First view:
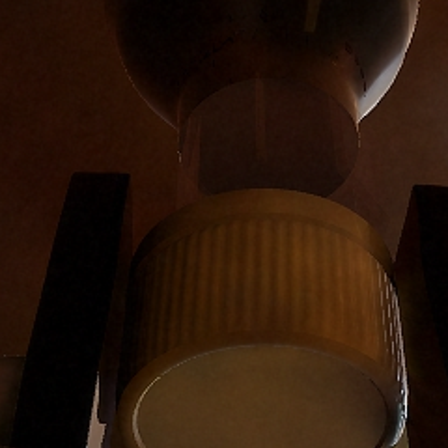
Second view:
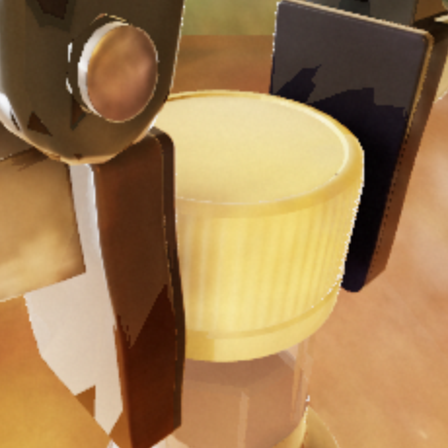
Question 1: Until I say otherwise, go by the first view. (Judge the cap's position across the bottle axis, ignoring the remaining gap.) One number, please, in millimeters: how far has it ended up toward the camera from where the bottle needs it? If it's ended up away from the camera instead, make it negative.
-3 mm
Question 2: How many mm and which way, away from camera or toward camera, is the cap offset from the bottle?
3 mm away from the camera.
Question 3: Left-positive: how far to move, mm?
-3 mm
